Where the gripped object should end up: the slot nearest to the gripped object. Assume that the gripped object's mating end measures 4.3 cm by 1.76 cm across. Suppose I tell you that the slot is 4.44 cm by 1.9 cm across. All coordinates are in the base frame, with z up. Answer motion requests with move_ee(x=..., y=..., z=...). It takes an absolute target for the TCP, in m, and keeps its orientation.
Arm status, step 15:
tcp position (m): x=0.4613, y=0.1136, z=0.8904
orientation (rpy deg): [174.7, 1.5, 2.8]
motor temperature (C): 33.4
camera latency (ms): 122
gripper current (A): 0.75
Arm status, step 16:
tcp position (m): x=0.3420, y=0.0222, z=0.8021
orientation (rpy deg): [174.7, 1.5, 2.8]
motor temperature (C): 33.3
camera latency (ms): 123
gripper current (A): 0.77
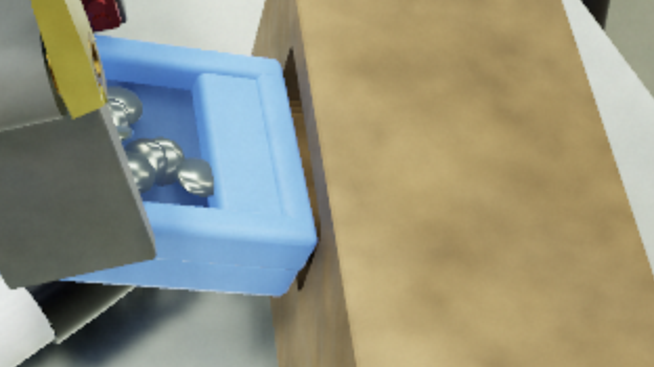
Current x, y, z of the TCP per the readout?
x=0.3420, y=0.0222, z=0.8021
